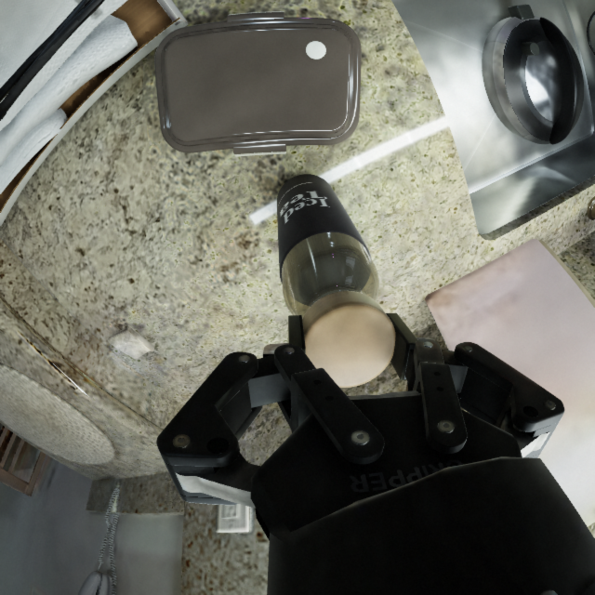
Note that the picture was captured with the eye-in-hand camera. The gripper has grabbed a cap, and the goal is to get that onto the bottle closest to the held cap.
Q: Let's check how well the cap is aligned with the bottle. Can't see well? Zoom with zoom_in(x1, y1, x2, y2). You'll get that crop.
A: zoom_in(280, 260, 430, 410)
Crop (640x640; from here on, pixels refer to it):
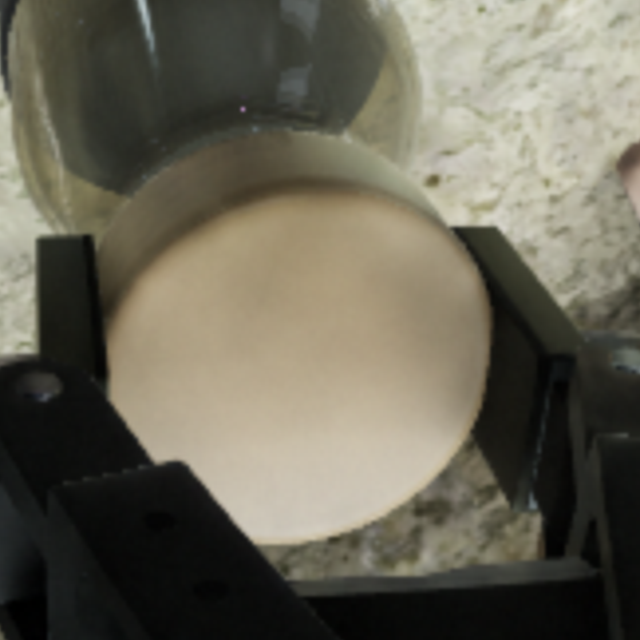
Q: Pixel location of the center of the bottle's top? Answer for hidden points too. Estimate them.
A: [252, 240]
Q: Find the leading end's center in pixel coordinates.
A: [269, 303]
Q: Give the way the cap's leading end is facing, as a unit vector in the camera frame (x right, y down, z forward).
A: [-0.04, -0.34, 0.94]
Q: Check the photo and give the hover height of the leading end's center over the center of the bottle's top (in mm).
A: 15.9
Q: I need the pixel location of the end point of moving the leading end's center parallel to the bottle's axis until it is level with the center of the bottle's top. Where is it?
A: [249, 227]
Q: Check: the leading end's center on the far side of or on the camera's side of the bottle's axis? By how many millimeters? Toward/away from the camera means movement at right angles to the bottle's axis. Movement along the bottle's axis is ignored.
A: 2.6 mm to the camera's side
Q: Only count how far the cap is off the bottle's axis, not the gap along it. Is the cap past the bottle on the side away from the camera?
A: No
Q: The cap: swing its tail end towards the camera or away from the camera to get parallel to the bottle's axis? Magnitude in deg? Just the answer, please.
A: 17° away
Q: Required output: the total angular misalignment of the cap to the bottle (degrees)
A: 17
